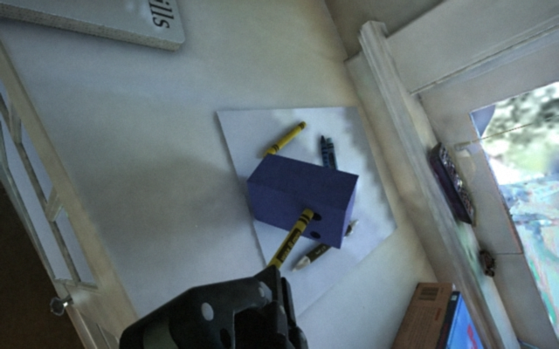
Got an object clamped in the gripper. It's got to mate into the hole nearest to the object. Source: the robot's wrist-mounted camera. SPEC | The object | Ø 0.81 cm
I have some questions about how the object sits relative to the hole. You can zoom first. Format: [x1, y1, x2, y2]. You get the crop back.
[250, 180, 350, 280]
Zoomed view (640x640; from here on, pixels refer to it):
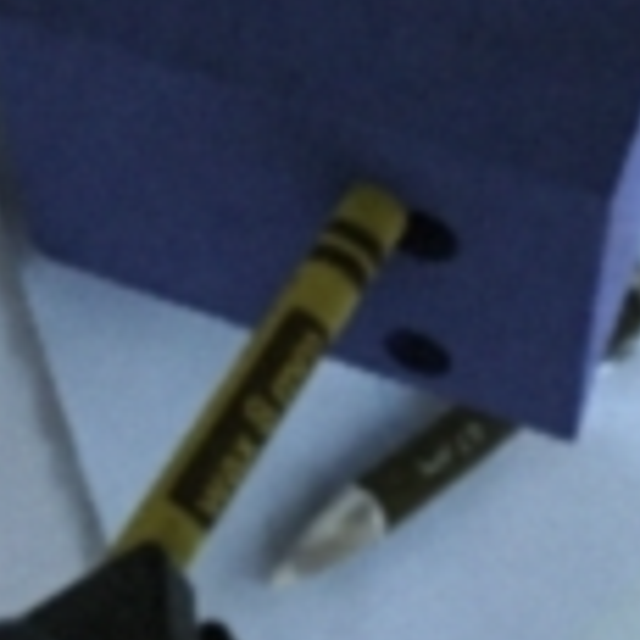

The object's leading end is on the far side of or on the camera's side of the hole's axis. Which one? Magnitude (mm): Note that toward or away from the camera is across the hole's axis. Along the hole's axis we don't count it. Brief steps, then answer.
Leading end at (379, 205), hole at (421, 235)
Gap along the axis ≈ 0.7 mm
Pushed straight in, it lands at (381, 201)
Its miss has a component of 13.7 px towards the camera
Scale that way ≈ 4.61 px/mm
Offset = 13.7 / 4.61 = 3.0 mm
So: 3.0 mm to the camera's side

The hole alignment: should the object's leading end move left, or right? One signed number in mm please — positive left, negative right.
-6.3

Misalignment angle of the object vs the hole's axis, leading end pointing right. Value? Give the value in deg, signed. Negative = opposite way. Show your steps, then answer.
Leading end at (379, 205)
30 mm back along its center line: (257, 393)
If it were straight, that would be at (286, 398)
The difference has a component of 29.5 px left
At about 8.76 px/mm, that's 29.5 / 8.76 = 3.4 mm
Its tail end leans asin(3.4 / 30) = 7° that way, so its leading end points right
So: 7

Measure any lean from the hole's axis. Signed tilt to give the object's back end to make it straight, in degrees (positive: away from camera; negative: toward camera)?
-5°

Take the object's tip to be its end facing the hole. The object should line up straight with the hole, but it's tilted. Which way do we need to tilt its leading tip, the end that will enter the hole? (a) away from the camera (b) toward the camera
a
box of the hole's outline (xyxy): [384, 208, 458, 262]
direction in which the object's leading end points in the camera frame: [0.53, -0.65, 0.54]
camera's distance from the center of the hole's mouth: 22.4 cm
